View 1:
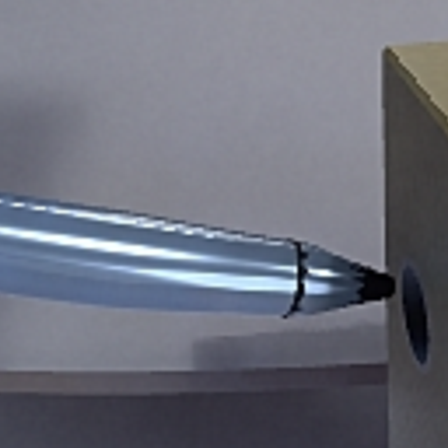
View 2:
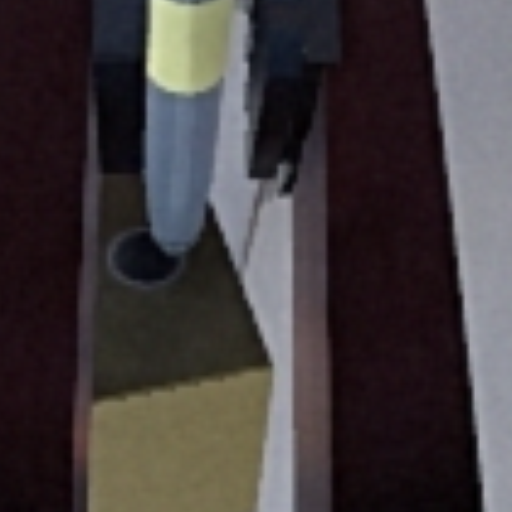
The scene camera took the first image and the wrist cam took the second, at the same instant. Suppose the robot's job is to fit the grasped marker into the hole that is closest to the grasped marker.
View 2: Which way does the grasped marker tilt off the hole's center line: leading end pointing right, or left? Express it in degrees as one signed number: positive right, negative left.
0
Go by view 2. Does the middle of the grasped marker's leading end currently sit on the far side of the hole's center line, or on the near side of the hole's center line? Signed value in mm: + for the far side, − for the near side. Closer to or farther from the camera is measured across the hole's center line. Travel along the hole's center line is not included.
0.0
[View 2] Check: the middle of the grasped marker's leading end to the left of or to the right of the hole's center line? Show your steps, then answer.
Leading end at [174, 251], hole at [146, 257]
Gap along the axis ≈ 1.3 mm
Pushed straight in, it lands at [174, 257]
Its miss has a component of 27.8 px right
Scale that way ≈ 7.22 px/mm
Offset = 27.8 / 7.22 = 3.9 mm
Answer: Right
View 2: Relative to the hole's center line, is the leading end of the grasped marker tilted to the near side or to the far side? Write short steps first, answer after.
If it were straight, the grasped marker would be seen about 41° from end-on
It's seen about 24° from end-on
Its rear end leans 41 - 24 = 17° to the near side, so its leading end points to the far side
Answer: Far side
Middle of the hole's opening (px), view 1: [414, 314]
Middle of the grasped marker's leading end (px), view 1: [391, 286]
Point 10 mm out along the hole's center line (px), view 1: [307, 330]
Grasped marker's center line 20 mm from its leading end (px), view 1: [181, 267]
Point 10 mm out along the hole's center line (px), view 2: [146, 208]
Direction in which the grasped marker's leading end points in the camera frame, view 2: [-0.06, 0.43, 0.90]
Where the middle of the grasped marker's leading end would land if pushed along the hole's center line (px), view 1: [404, 285]
